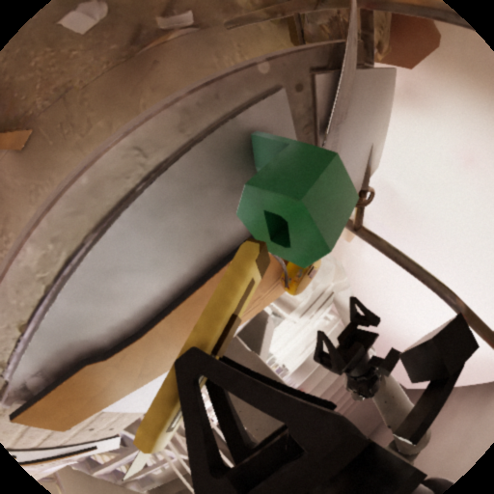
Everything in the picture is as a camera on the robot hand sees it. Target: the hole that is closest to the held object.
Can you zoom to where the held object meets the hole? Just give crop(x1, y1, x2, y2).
crop(120, 180, 310, 370)
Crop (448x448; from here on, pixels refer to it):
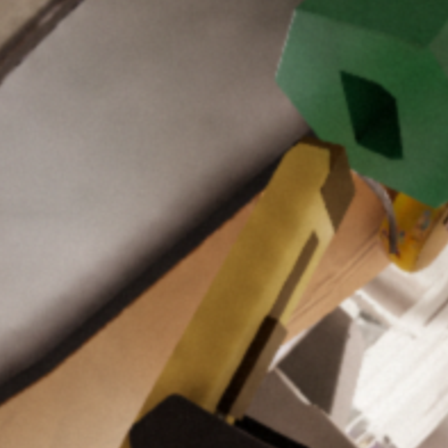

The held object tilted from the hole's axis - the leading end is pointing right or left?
Left

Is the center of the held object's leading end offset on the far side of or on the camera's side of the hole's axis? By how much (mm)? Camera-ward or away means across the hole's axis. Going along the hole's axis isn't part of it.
0 mm

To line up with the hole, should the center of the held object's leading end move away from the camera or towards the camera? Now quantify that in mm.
0 mm

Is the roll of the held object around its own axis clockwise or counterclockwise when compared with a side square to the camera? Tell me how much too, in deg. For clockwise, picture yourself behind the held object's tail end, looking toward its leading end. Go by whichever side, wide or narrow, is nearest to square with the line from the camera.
Counterclockwise, 26°

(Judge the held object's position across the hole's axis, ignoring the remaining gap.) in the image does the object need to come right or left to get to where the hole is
right

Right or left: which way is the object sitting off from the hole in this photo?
left

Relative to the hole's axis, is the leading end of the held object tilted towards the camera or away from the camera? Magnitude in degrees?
Away, 5°

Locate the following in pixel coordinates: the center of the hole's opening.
[373, 119]

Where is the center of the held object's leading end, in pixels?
[330, 164]

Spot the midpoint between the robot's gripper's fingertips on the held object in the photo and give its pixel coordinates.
[183, 417]

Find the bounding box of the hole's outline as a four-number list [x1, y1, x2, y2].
[339, 69, 403, 159]

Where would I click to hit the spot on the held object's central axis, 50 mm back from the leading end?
[244, 323]

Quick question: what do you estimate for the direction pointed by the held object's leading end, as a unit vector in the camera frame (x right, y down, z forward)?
[0.44, -0.77, 0.46]

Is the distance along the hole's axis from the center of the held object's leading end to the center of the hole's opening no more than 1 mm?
No

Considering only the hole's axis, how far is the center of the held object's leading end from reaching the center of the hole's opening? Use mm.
20 mm

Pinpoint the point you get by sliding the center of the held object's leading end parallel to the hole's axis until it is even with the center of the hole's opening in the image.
[368, 117]
